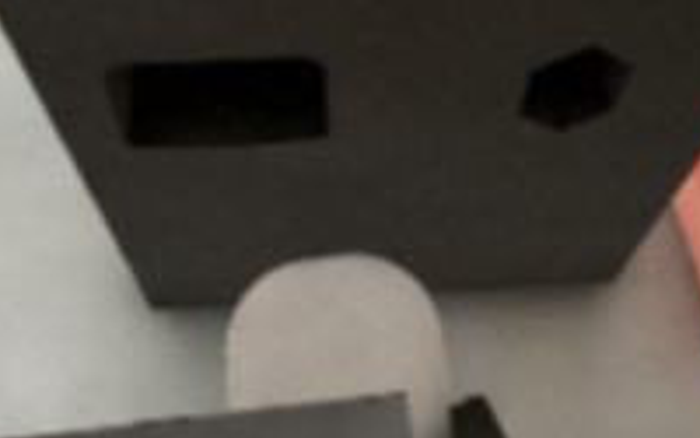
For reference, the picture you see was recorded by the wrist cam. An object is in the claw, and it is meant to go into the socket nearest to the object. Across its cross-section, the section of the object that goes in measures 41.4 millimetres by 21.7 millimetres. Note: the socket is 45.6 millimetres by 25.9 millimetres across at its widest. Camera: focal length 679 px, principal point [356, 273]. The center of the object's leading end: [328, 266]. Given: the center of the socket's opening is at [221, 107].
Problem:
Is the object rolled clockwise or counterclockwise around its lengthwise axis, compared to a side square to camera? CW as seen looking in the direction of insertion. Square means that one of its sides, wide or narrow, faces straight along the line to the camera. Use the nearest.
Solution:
Counterclockwise
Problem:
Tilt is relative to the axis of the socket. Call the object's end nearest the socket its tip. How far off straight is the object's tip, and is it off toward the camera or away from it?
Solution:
15°, toward the camera
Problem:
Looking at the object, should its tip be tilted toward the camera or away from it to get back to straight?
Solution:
away
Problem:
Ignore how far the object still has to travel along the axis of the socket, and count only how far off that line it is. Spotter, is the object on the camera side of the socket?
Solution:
No
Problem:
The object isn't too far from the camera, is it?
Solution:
Yes, it is.
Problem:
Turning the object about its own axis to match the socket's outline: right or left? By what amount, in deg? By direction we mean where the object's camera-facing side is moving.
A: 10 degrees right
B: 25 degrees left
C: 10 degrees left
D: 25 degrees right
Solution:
A
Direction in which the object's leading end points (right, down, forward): [-0.11, -0.96, 0.25]
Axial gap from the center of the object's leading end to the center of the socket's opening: 33 mm
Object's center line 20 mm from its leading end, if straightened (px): [334, 355]
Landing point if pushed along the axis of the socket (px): [320, 142]
